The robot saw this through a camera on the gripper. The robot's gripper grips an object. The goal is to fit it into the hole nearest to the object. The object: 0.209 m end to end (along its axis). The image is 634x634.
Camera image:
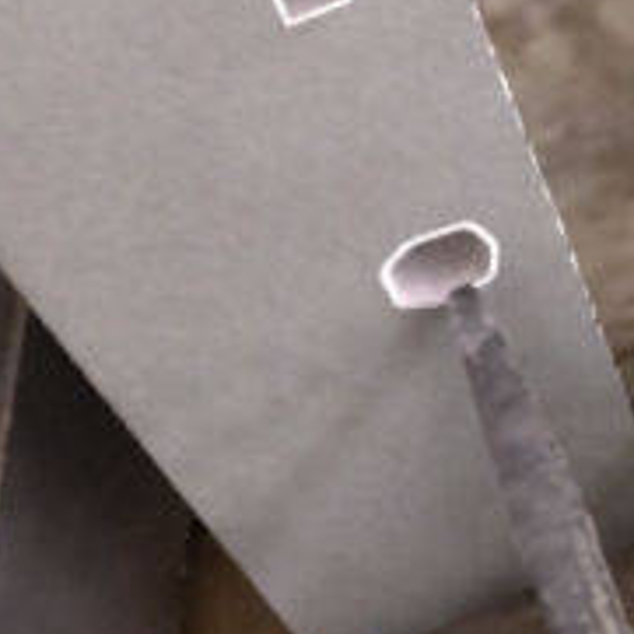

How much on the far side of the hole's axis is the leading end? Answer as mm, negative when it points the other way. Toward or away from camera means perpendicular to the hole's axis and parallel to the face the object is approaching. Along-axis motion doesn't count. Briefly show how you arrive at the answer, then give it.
Leading end at [462, 289], hole at [442, 266]
Gap along the axis ≈ 0.7 mm
Pushed straight in, it lands at [460, 285]
Its miss has a component of 23.7 px further from the camera
Scale that way ≈ 8.25 px/mm
Offset = 23.7 / 8.25 = 2.9 mm
Answer: 2.9

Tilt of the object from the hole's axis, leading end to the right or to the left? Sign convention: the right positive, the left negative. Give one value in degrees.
2

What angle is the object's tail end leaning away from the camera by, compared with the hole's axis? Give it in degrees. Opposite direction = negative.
-13
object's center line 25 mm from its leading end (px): [508, 413]
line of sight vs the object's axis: 27°
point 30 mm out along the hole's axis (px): [529, 468]
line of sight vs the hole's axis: 39°
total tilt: 13°
